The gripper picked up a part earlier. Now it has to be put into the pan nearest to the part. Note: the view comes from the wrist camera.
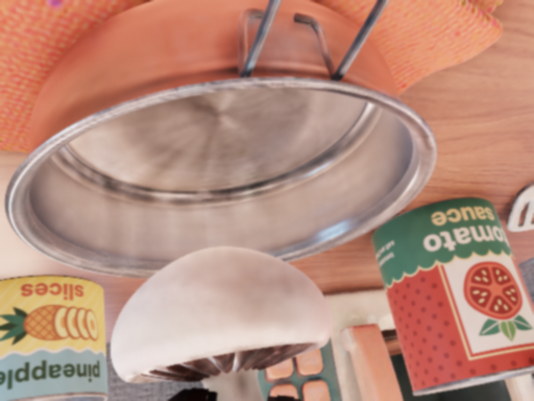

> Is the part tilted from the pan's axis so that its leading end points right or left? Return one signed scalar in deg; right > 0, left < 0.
-0.6
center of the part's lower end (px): (211, 250)
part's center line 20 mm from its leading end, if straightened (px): (223, 341)
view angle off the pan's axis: 65.9°
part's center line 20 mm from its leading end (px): (225, 342)
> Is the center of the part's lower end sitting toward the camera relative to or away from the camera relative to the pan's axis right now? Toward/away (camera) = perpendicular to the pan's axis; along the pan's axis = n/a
toward
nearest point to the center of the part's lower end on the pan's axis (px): (237, 257)
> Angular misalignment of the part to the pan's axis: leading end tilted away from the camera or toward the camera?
toward
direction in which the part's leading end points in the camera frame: [-0.18, -0.91, 0.36]
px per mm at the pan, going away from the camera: 1.7
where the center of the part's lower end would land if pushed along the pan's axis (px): (205, 202)
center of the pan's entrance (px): (230, 212)
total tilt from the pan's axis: 3.4°
